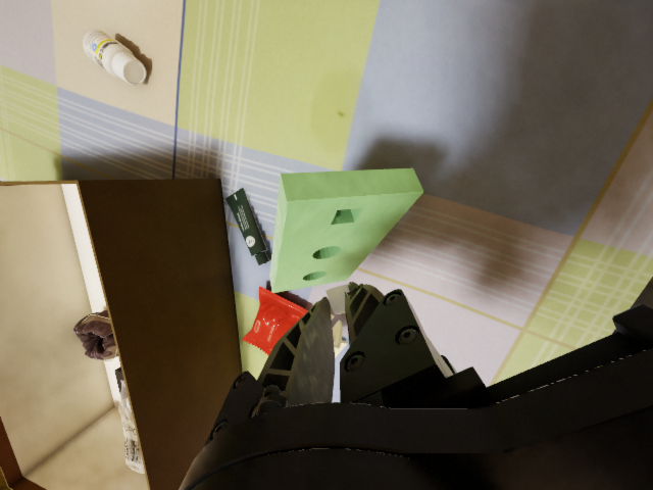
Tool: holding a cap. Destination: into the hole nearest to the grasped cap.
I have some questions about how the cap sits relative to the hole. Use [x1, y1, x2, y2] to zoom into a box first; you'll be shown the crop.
[250, 230, 360, 340]
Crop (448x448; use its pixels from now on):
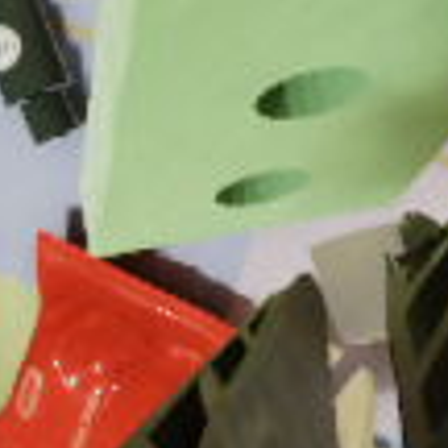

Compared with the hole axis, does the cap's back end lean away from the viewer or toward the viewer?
away

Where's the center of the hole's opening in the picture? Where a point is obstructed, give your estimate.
(313, 94)

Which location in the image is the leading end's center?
(362, 235)

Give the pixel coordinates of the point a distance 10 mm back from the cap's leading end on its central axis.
(380, 307)

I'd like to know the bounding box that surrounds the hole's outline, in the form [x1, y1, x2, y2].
[253, 67, 371, 119]

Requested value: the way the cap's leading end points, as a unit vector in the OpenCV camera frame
[-0.24, -0.93, 0.26]

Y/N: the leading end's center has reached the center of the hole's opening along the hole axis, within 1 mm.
no

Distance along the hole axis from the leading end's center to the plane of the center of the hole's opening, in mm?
21 mm

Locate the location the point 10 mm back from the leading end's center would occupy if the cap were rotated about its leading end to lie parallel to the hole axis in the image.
(381, 306)

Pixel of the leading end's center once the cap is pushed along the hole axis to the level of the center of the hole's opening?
(324, 95)
